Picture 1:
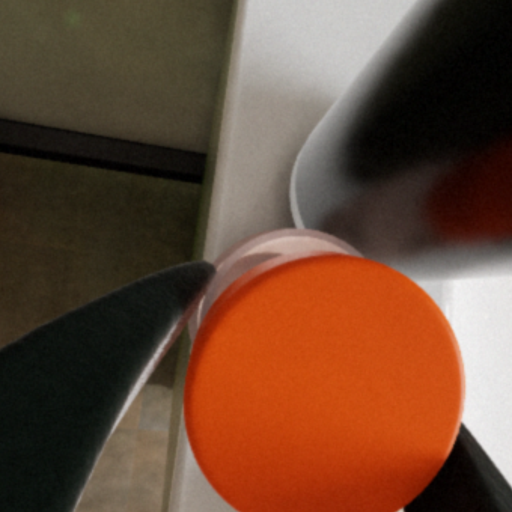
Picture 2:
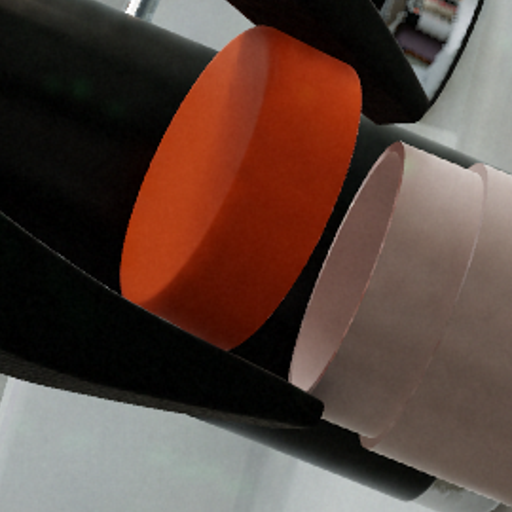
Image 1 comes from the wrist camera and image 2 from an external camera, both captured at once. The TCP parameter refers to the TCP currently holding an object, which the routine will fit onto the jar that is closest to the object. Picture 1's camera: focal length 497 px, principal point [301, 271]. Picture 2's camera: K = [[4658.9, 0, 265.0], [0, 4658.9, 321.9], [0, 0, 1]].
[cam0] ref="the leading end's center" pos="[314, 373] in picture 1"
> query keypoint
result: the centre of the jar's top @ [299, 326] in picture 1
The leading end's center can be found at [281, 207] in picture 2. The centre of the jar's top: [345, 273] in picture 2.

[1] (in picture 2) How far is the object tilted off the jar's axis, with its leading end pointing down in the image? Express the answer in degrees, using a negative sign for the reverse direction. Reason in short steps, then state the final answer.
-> Leading end at [281, 207]
10 mm back along its center line: [231, 184]
If it were straight, that would be at [228, 186]
The difference has a component of 2.9 px up in the image
At about 5.76 px/mm, that's 2.9 / 5.76 = 0.5 mm
Its back end leans asin(0.5 / 10) = 3° that way, so its leading end points down in the image
Final answer: 3
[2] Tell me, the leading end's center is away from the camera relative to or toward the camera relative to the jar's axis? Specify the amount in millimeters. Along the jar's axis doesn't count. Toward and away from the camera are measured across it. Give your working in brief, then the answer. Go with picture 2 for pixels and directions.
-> Picture 2: leading end at [281, 207], jar at [345, 273]
Picture 1: leading end at [314, 373], jar at [299, 326]
Let g be the gap along the axis, d the offset away from picture 2's camera, and s the offset downward in picture 2
s ≈ -6.4 mm
In picture 2 it looks 14.7 mm out along the axis: 0.98 g + 0.17 d = 14.7
In picture 1 it looks 9.3 mm across the axis (down is positive): -0.87 d - 0.5 s = 9.3
Solving: g = 16.2 mm, d = -7.0 mm
Final answer: Toward, 7.0 mm
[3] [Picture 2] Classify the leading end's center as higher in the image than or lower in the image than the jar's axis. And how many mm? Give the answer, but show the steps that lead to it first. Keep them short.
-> Leading end at [281, 207], jar at [345, 273]
Gap along the axis ≈ 16.1 mm
Pushed straight on, it lands at [365, 242]
Its miss has a component of 36.7 px up in the image
Scale that way ≈ 5.7 px/mm
Offset = 36.7 / 5.7 = 6.4 mm
Final answer: Higher, 6.4 mm
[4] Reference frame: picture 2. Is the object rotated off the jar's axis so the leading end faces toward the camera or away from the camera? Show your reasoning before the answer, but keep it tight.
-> If it were straight, the object would be seen about 81° from end-on
It's seen about 73° from end-on
Its back end leans 81 - 73 = 8° toward the camera, so its leading end points away from the camera
Final answer: Away
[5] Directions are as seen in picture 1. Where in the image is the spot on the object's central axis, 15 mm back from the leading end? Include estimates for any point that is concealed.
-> [329, 396]
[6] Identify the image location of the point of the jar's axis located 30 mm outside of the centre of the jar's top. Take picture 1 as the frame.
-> [334, 335]
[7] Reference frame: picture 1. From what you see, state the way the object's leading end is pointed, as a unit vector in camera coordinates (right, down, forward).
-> [-0.16, -0.09, 0.98]
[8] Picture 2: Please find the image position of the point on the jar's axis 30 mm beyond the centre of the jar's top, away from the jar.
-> [189, 209]
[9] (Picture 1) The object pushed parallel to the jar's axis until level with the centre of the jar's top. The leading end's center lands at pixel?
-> [298, 364]
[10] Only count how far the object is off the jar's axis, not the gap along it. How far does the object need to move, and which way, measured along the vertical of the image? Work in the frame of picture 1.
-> 9.5 mm toward the top
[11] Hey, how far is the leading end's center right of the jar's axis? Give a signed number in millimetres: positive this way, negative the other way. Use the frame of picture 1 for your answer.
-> -0.4
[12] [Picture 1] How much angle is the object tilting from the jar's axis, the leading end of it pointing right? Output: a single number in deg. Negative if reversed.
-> 4
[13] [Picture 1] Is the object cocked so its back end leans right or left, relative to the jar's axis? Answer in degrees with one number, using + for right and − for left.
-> -4
